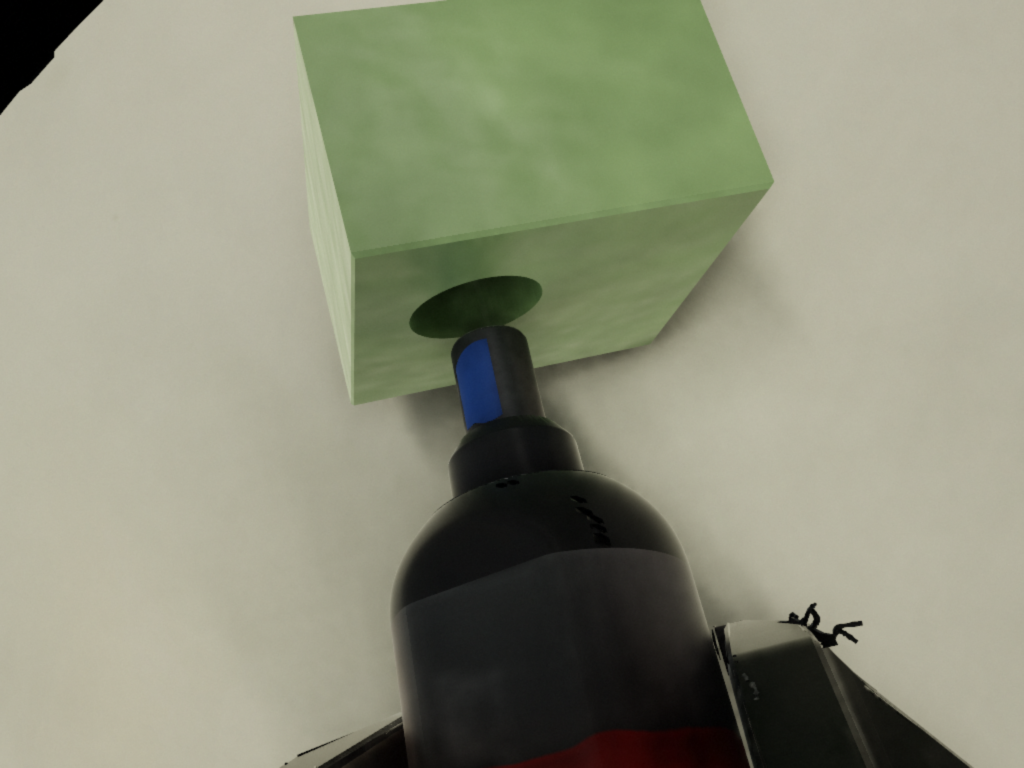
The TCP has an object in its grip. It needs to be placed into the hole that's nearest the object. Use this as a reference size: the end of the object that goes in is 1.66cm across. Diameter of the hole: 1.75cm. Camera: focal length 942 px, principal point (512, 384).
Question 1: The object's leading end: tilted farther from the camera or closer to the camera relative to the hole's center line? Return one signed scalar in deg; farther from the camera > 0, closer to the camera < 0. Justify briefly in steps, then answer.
If it were straight, the object would be seen about 70° from end-on
It's seen about 58° from end-on
Its tail end leans 70 - 58 = 12° closer to the camera, so its leading end points farther from the camera
So: +12
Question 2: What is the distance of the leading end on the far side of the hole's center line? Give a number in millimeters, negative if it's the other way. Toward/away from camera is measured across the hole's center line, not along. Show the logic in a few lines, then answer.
Leading end at (488, 346), hole at (476, 308)
Gap along the axis ≈ 2.9 mm
Pushed straight in, it lands at (482, 326)
Its miss has a component of 18.6 px farther from the camera
Scale that way ≈ 2.82 px/mm
Offset = 18.6 / 2.82 = 6.6 mm
So: +6.6
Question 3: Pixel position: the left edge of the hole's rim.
(410, 327)
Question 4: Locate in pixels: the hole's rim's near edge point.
(468, 281)
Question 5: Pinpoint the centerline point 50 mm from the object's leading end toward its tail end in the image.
(571, 732)
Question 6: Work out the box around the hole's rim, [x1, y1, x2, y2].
[409, 275, 542, 338]
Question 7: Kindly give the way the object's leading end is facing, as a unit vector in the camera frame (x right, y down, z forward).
[-0.19, -0.85, 0.49]
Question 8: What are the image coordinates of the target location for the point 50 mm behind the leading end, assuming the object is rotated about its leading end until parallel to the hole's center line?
(598, 730)
